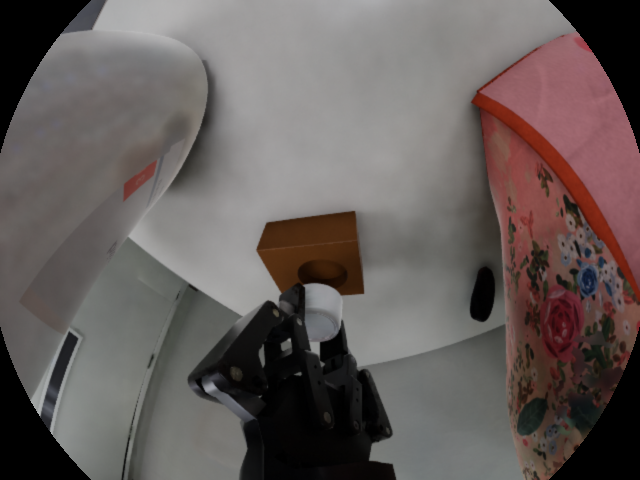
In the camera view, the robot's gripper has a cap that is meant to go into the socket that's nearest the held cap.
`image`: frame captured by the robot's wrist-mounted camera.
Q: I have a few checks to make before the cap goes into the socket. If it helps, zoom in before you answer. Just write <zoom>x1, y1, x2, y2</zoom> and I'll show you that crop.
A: <zoom>250, 240, 380, 370</zoom>
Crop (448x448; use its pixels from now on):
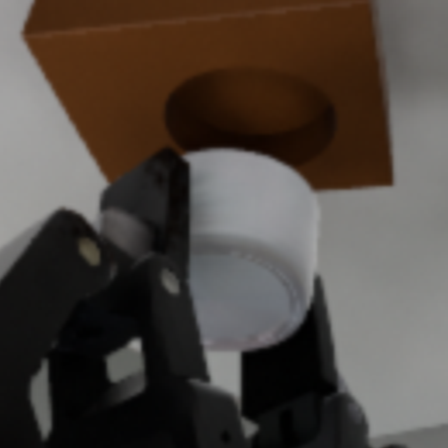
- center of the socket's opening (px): (250, 124)
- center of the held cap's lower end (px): (227, 214)
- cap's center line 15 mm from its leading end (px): (222, 263)
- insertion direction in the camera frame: [0.07, -0.69, 0.72]
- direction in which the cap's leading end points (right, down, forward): [0.07, -0.53, 0.84]
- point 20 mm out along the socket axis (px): (245, 189)
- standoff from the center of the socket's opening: 28 mm
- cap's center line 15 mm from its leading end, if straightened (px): (222, 269)
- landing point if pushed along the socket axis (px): (236, 123)
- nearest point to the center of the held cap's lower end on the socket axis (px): (243, 216)
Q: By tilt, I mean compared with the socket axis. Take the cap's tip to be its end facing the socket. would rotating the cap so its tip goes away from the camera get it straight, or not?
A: no
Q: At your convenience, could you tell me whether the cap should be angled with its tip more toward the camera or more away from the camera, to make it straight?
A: Toward
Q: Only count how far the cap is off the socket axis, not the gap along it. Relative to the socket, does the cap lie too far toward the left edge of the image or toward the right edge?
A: It lies too far toward the left edge.
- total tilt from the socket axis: 11.2°
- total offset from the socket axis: 4 mm
